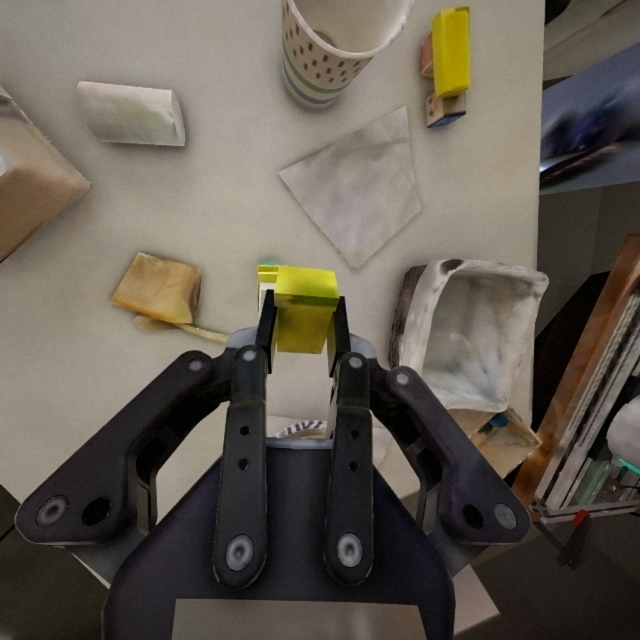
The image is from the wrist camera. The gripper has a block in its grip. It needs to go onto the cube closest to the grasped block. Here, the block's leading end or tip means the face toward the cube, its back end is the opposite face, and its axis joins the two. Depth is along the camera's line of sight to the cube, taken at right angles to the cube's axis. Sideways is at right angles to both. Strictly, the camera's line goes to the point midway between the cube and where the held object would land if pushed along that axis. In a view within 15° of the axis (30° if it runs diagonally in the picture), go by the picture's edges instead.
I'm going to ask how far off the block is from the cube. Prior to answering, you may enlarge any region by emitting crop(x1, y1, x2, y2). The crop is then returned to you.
crop(230, 240, 380, 390)
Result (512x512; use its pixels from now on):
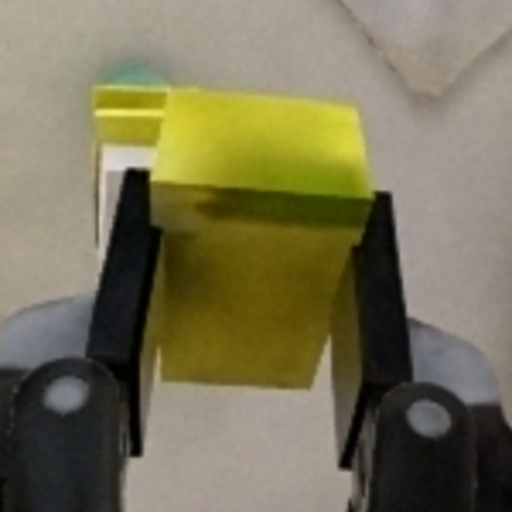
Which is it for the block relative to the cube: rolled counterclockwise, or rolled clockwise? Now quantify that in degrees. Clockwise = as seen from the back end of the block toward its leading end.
counterclockwise, 0.9°
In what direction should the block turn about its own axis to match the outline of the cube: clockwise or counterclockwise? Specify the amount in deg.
clockwise, 0.9°
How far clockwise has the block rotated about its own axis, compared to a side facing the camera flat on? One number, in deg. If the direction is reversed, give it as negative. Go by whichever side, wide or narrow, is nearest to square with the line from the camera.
3.2
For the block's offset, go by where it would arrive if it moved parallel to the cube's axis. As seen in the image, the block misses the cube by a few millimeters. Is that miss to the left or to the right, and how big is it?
To the right, 11 mm
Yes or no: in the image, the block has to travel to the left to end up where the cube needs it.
Yes
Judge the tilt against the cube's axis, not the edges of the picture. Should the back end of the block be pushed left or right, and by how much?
Right, 16.2°
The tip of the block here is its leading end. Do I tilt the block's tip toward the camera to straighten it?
No.
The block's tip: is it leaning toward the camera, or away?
toward
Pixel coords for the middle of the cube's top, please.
[177, 247]
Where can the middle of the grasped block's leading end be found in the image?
[248, 255]
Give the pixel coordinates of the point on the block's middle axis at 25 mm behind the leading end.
[246, 347]
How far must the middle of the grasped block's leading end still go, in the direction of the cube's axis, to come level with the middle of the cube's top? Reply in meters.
0.017 m
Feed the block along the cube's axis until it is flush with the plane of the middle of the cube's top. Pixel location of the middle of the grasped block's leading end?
[233, 231]
